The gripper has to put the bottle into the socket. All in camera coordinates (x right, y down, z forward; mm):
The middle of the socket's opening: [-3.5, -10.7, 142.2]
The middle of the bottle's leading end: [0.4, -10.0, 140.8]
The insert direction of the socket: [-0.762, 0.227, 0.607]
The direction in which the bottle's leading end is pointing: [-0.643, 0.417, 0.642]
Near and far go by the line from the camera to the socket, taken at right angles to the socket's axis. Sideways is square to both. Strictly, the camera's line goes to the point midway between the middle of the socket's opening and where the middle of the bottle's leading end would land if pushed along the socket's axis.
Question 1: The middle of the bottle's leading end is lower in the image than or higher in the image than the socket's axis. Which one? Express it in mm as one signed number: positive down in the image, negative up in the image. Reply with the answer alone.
1.9

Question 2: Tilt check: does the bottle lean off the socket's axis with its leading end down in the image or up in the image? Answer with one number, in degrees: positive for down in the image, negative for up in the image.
13

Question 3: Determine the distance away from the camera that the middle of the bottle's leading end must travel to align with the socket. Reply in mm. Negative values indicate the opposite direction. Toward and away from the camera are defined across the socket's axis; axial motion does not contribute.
-0.8

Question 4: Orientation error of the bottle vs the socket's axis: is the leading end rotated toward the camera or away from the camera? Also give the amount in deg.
3 degrees away
